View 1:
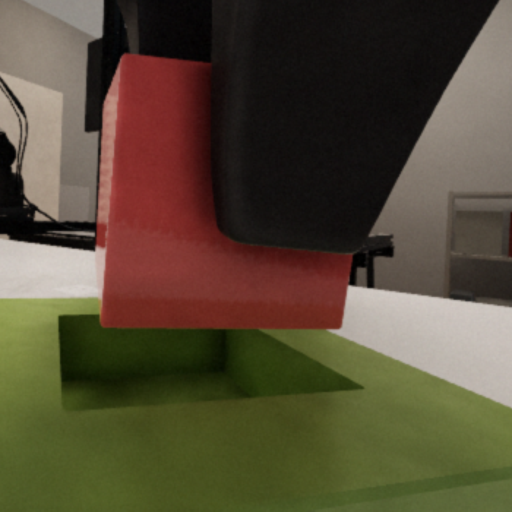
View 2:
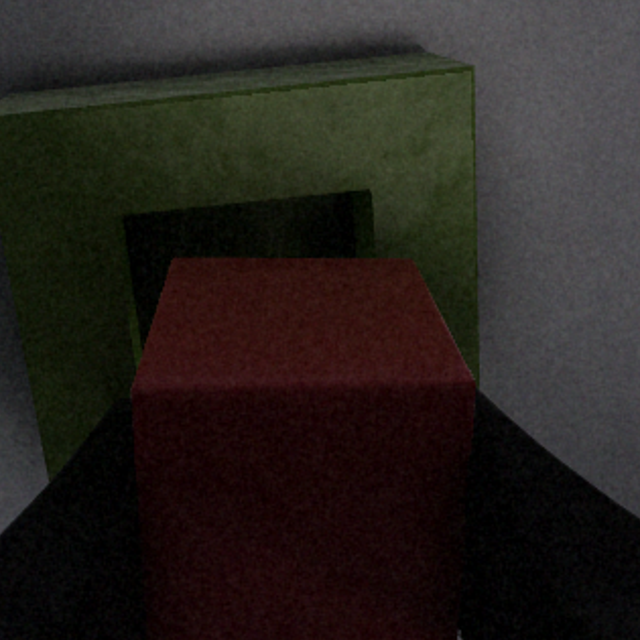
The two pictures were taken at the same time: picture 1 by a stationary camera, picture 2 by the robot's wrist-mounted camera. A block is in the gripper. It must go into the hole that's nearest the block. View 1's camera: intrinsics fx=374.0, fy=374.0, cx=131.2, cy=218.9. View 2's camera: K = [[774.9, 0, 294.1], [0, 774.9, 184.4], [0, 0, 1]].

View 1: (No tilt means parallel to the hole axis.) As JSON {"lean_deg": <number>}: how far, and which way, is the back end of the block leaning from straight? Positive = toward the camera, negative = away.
{"lean_deg": 7}
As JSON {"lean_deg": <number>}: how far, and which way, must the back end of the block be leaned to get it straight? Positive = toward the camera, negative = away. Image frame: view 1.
{"lean_deg": -7}
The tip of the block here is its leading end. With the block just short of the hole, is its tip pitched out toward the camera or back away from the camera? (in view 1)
Back away from the camera
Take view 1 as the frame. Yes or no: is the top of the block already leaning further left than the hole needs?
no
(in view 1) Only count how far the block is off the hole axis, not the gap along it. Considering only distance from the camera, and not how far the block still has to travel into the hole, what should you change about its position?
Move it closer to the camera
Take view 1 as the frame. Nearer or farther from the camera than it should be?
farther
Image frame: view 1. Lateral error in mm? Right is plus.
2.9 mm
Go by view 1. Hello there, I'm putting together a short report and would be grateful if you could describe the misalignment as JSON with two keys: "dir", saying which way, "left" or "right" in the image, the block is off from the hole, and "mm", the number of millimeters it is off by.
{"dir": "right", "mm": 2.9}
